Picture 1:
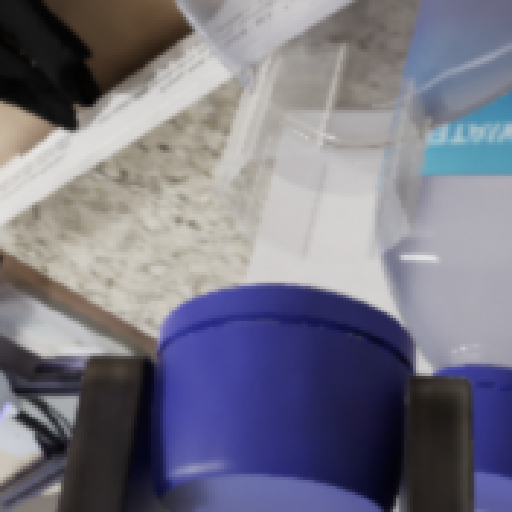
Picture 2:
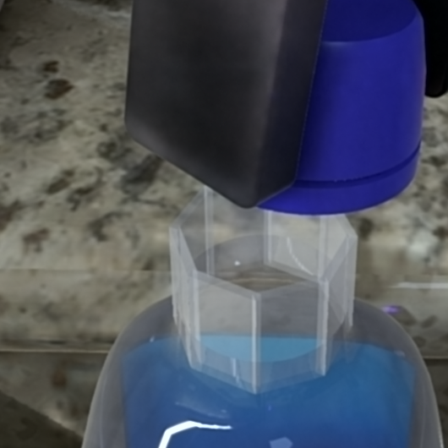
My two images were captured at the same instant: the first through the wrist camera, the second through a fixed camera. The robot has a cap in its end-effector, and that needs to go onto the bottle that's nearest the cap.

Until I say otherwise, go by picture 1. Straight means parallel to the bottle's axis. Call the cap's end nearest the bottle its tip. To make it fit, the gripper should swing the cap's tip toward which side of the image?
Right

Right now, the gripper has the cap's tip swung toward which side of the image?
Left

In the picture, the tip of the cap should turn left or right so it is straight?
right

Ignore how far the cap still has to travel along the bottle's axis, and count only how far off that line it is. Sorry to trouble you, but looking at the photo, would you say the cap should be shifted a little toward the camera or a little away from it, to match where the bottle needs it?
toward

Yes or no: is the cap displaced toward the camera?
No

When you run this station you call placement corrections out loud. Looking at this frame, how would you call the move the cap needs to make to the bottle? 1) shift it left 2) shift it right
1

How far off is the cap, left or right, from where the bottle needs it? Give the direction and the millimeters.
1.0 mm right

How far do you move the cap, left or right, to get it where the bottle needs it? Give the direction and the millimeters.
1.0 mm left
